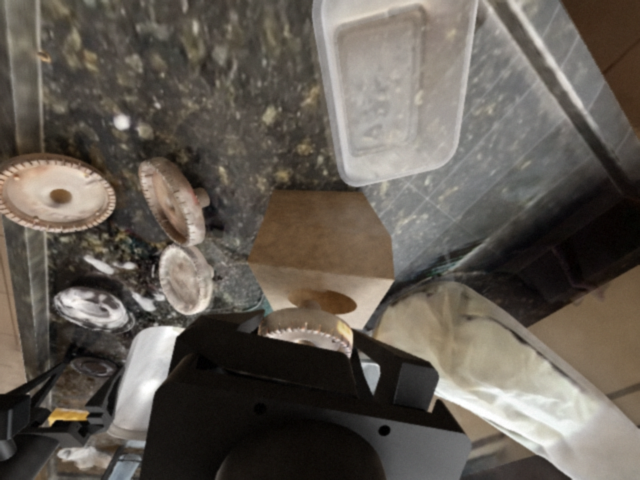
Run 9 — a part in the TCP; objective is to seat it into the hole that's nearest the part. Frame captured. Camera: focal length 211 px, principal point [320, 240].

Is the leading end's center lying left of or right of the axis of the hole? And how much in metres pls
Left, 0.0101 m
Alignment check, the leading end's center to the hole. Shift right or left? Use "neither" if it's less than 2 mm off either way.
Right
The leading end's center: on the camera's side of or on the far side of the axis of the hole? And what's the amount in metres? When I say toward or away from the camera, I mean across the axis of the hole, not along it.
Unclear from this view: somewhere between 0.0120 m to the camera's side and 0.0010 m to the camera's side. A closer look or another angle would help.
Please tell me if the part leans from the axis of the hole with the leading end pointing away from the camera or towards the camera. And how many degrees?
Away, 15°
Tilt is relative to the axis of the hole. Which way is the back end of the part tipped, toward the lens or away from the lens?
Toward the lens
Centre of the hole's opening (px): [321, 303]
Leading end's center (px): [309, 306]
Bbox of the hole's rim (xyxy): [287, 288, 356, 314]
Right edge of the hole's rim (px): [356, 308]
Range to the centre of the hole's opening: 19.3 cm
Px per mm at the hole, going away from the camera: 0.4
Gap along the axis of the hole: 0.0059 m
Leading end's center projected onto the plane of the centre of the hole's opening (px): [310, 299]
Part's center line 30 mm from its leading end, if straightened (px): [302, 345]
